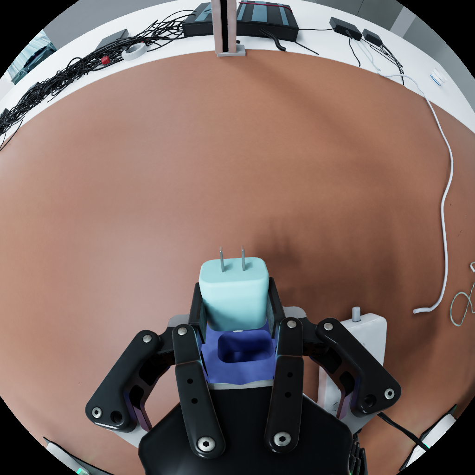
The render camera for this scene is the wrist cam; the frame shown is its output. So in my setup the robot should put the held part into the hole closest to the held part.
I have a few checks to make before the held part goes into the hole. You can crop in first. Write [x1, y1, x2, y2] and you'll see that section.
[130, 200, 330, 400]
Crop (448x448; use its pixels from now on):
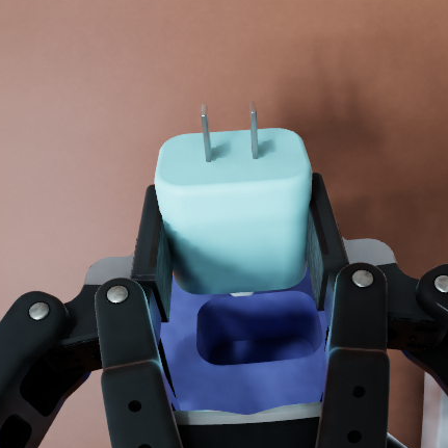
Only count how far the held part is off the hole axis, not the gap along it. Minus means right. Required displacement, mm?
-4 mm
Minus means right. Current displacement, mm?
4 mm
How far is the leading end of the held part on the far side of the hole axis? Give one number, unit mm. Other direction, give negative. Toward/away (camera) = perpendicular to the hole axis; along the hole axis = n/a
9
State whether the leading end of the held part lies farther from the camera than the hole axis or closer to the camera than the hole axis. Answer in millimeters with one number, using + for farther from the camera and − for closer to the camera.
9
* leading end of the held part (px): (242, 291)
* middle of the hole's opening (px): (258, 326)
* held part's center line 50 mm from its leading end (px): (233, 182)
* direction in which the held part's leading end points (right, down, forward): [0.05, 0.91, 0.41]
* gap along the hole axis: 10 mm
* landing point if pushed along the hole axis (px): (244, 308)
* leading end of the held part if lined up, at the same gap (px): (256, 310)
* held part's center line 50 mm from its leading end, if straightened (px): (229, 183)
